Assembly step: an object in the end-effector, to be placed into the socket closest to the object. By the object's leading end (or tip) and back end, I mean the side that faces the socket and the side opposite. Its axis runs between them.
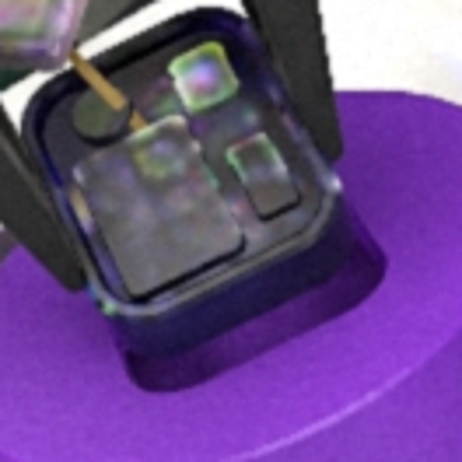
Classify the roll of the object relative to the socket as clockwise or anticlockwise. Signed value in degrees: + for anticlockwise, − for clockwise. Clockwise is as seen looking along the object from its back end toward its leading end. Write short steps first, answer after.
Across its leading end, its midline runs from [79, 256] to [312, 140]
Matched to the socket, that would run from [79, 258] to [311, 139]
So it's rolled about 1° clockwise
Answer: -1

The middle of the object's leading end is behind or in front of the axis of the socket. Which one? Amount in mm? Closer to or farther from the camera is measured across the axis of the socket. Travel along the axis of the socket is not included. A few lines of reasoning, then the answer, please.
Leading end at [195, 198], socket at [229, 266]
Gap along the axis ≈ 13.5 mm
Pushed straight in, it lands at [227, 266]
Its miss has a component of 0.6 px away from the viewer
Scale that way ≈ 3.37 px/mm
Offset = 0.6 / 3.37 = 0.2 mm
Answer: 0.2 mm behind

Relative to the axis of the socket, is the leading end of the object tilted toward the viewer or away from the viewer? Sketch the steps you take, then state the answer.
If it were straight, the object would be seen about 60° from end-on
It's seen about 34° from end-on
Its back end leans 60 - 34 = 26° toward the viewer, so its leading end points away from the viewer
Answer: away
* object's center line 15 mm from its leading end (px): [170, 147]
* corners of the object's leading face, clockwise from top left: [27, 141], [251, 29], [378, 260], [135, 382]
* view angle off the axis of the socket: 58°
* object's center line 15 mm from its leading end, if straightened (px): [159, 120]
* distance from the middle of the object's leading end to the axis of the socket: 0.4 mm
